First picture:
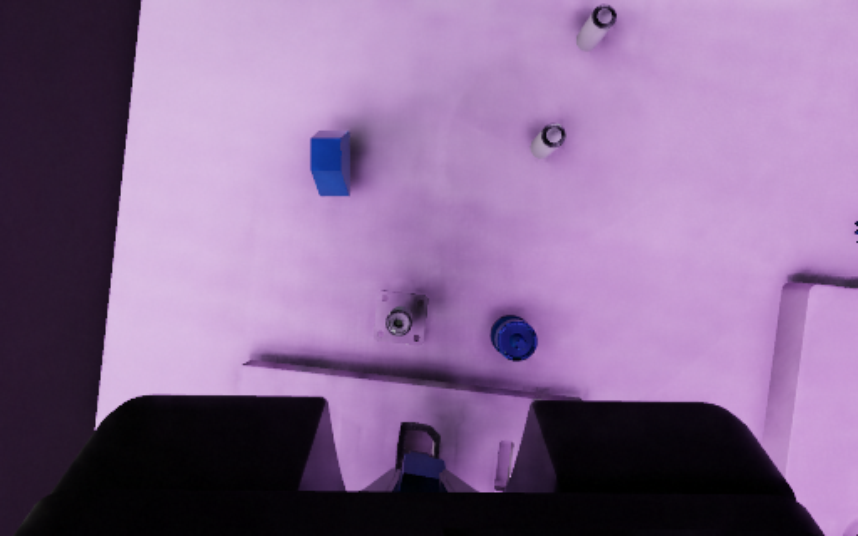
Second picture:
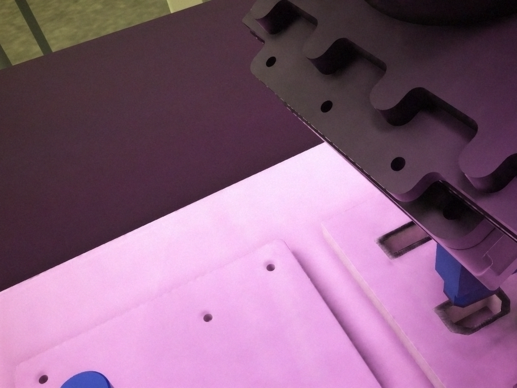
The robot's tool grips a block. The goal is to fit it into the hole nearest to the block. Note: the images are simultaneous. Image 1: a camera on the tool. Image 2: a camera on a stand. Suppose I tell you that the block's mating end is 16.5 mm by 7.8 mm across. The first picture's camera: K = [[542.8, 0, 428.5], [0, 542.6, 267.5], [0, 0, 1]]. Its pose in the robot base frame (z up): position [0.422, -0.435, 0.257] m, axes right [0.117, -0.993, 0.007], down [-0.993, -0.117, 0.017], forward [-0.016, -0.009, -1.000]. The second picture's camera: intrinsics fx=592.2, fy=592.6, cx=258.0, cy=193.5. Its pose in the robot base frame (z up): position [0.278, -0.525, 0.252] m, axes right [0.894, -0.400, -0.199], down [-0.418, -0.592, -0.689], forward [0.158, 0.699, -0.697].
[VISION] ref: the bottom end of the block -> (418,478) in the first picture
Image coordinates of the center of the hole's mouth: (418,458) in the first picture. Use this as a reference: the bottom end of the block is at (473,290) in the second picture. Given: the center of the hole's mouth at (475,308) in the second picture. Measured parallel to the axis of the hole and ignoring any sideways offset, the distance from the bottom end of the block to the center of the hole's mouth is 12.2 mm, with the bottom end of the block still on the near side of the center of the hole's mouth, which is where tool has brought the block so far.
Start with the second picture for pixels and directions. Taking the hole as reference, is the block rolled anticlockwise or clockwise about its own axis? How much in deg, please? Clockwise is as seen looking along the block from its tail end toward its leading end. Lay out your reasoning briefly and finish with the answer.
Across its leading end, its midline runs from (450,300) to (496,280)
Matched to the hole, that would run from (451,302) to (495,279)
So it's rolled about 4° clockwise
Final answer: 4° clockwise

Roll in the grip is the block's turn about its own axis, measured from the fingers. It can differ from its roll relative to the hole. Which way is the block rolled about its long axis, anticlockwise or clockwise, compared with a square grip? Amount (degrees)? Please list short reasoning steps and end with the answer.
Across its leading end, its midline runs from (450,300) to (496,280)
Square in the fingers, that would run from (452,304) to (493,277)
So it's rolled about 9° clockwise
Final answer: 9° clockwise

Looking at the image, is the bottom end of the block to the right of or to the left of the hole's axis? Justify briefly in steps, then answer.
Leading end at (473,290), hole at (475,308)
Gap along the axis ≈ 12.2 mm
Pushed straight in, it lands at (471,312)
Its miss has a component of 4.0 px to the left
Scale that way ≈ 3.27 px/mm
Offset = 4.0 / 3.27 = 1.2 mm
Final answer: left

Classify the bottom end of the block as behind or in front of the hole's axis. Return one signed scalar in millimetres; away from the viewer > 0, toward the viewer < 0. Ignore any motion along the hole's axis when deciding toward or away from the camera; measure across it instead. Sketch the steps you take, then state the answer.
The second picture: leading end at (473,290), hole at (475,308)
The first picture: leading end at (418,478), hole at (418,458)
Let g be the gap along the axis, d the offset away from the second picture's camera, and s the offset to the right in the second picture
s ≈ -1.2 mm
In the second picture it looks 5.4 mm out along the axis: 0.55 g + 0.83 d = 5.4
In the first picture it looks 6.1 mm out along the axis: 0.35 g - 0.69 d - 0.64 s = 6.1
Solving: g = 12.2 mm, d = -1.6 mm
Final answer: -1.6
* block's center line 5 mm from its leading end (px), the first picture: (418,484)
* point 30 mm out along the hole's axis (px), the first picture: (417,497)
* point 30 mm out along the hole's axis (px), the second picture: (481,252)
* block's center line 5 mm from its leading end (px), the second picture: (474,281)
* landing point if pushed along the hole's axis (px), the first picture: (418,463)
